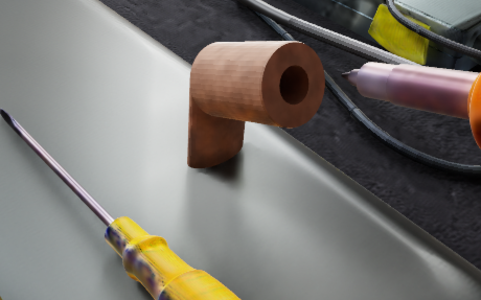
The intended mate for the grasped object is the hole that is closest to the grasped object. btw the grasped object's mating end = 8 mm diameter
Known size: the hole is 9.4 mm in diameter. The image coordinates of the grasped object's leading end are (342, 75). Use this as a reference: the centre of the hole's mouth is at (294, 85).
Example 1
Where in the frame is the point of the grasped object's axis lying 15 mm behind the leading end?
(396, 84)
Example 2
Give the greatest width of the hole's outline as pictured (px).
40
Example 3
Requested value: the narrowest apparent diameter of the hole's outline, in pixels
29
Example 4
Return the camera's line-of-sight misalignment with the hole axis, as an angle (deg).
44
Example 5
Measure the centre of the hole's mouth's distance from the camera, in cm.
14.8 cm
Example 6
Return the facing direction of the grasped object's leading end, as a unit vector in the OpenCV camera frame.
[-0.43, -0.17, 0.88]
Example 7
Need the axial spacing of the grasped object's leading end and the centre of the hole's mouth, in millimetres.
16.5
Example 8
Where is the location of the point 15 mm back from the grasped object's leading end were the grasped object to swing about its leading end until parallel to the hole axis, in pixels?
(402, 78)
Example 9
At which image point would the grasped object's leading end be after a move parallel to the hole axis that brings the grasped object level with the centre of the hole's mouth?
(289, 72)
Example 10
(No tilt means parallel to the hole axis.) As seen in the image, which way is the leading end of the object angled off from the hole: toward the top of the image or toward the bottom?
top
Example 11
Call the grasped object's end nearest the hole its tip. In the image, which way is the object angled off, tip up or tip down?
Tip up
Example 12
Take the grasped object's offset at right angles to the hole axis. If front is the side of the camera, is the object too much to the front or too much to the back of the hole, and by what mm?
Too much to the front, 2.0 mm.
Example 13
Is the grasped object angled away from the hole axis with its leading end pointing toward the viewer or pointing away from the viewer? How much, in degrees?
6° away
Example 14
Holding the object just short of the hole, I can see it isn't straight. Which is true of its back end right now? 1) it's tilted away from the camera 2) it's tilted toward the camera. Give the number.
2
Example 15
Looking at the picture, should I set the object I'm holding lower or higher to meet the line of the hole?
lower
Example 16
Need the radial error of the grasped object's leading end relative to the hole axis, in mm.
3.5
